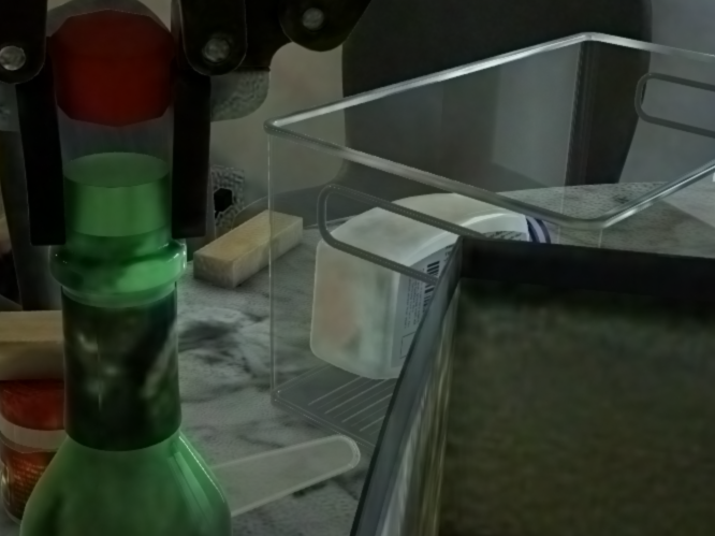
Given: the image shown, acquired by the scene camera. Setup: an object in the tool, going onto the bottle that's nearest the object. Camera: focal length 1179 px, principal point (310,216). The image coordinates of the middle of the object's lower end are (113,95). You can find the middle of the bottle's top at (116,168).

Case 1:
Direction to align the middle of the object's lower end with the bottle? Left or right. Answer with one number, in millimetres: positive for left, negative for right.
-0.1

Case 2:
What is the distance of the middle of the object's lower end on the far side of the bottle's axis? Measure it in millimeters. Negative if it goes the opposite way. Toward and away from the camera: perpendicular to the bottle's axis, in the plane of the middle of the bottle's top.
-0.2

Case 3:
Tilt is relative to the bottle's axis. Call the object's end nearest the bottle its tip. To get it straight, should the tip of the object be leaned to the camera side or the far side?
Lean it 14° to the camera side.

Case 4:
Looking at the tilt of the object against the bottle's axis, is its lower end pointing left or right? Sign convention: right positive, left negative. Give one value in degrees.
-1
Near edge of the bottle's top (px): (116,187)
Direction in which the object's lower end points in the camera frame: [-0.07, 0.82, 0.57]
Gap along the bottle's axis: 15.5 mm
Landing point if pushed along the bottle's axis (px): (115,169)
